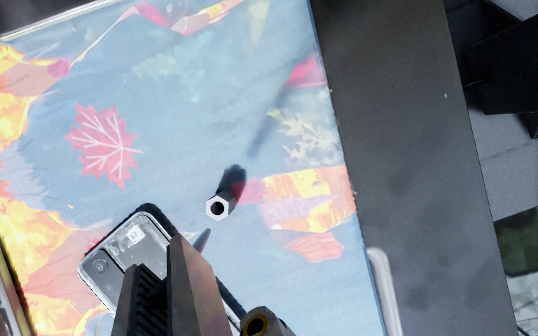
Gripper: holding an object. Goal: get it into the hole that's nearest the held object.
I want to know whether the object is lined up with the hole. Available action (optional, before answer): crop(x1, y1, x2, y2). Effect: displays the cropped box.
crop(160, 170, 260, 270)
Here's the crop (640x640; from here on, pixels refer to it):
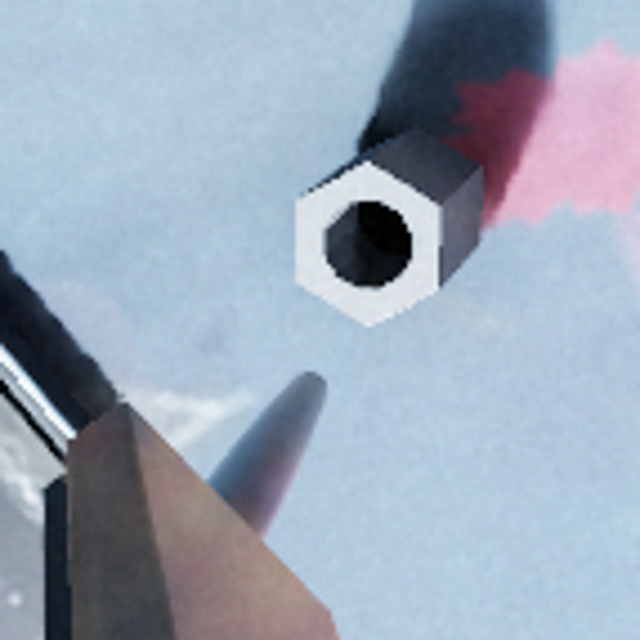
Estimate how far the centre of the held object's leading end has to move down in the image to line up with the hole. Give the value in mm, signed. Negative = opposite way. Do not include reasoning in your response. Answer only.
-8.4
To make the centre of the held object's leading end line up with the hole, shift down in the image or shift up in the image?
up
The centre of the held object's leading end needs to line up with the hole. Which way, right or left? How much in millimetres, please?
left, 0.1 mm
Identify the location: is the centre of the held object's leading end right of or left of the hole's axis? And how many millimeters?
right, 0.1 mm
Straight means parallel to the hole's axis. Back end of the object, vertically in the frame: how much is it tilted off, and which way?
3°, up
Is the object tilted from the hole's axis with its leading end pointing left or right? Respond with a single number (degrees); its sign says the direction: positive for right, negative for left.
-7
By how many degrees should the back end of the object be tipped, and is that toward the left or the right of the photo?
7°, toward the left.
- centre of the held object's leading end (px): [308, 390]
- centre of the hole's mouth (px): [367, 244]
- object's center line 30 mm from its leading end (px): [255, 476]
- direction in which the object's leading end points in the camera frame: [-0.02, -0.06, 1.00]
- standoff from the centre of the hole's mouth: 23.4 mm
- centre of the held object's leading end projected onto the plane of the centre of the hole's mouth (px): [369, 326]
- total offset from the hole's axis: 8.4 mm
